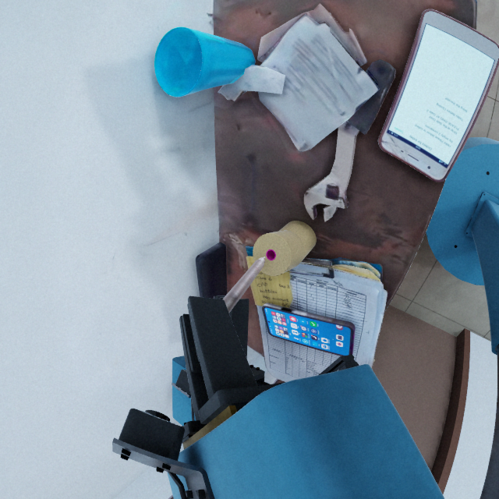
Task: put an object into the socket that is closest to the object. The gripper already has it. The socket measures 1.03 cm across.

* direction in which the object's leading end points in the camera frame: [0.32, -0.30, 0.90]
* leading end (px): [264, 257]
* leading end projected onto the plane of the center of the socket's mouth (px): [272, 254]
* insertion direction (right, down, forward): [0.55, -0.15, 0.82]
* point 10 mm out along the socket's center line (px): [266, 256]
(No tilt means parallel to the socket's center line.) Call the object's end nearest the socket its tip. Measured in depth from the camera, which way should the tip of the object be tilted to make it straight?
Toward the camera
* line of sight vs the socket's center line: 31°
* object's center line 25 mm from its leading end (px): [258, 265]
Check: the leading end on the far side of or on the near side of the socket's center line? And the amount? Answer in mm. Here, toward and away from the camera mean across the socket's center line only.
1.8 mm to the near side
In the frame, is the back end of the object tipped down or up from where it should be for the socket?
down
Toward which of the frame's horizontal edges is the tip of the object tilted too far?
Toward the top edge
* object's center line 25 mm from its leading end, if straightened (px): [252, 261]
